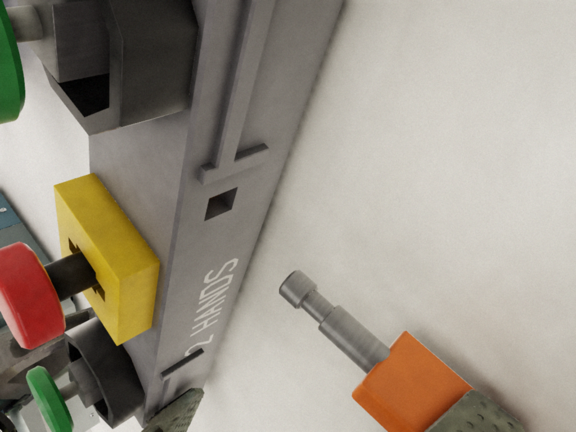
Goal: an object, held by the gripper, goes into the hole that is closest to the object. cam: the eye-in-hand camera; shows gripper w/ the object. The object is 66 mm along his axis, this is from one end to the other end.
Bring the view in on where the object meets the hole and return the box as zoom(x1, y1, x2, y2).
zoom(130, 142, 420, 432)
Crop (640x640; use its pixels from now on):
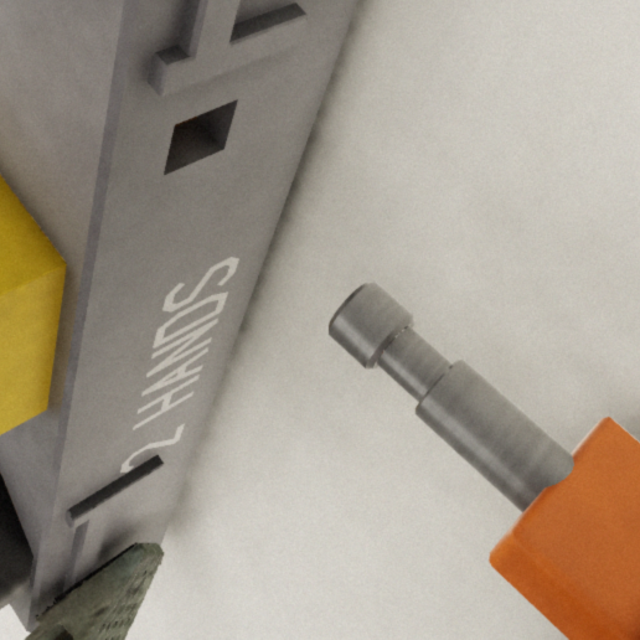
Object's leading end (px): (349, 305)
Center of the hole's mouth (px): (200, 137)
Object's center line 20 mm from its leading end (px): (485, 427)
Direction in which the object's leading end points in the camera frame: [-0.73, -0.62, 0.29]
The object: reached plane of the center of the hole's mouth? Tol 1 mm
No
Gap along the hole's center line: 29 mm
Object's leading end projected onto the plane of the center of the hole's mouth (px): (200, 135)
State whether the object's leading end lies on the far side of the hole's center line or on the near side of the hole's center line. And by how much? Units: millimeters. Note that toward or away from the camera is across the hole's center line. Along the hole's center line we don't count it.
0 mm
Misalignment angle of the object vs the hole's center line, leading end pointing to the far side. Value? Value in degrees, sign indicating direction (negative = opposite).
-4
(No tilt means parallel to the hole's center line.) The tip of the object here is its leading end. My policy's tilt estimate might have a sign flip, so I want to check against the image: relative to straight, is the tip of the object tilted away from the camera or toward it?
The tip is tilted toward the camera.
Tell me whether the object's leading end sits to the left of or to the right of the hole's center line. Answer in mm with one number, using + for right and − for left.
0
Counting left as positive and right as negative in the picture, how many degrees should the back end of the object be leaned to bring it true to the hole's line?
7°
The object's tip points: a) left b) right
a
